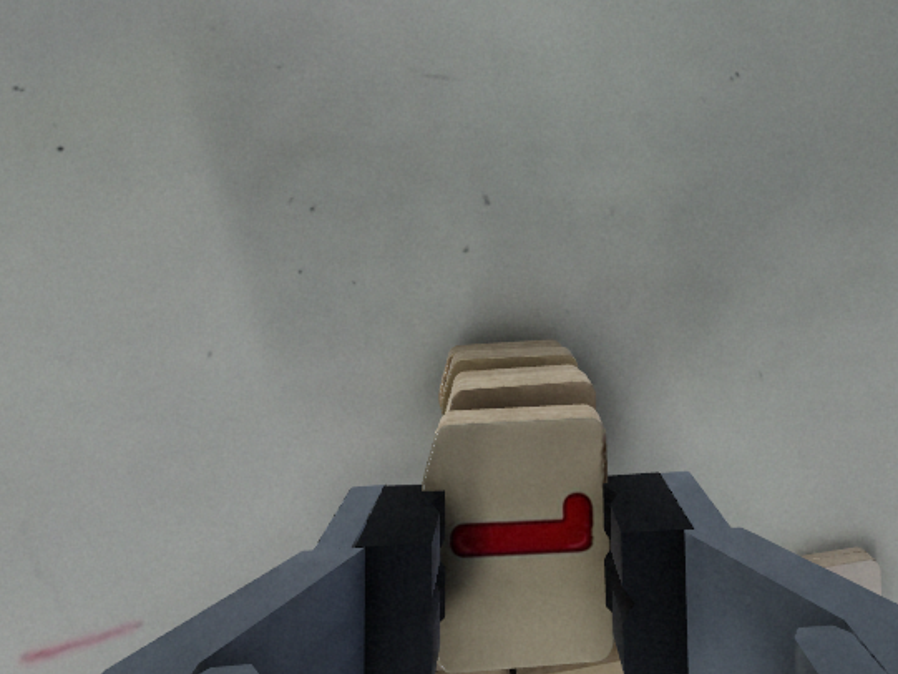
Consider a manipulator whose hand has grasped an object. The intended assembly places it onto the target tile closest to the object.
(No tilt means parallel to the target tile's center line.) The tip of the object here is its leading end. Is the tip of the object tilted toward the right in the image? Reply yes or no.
yes

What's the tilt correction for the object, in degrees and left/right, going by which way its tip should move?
4° left

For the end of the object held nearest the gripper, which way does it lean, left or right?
left

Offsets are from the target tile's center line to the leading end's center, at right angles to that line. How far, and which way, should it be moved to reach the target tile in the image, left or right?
2 mm right

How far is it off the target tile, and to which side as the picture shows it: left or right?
2 mm to the left

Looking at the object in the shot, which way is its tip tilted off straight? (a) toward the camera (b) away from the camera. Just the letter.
b

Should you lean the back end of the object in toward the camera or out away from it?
away
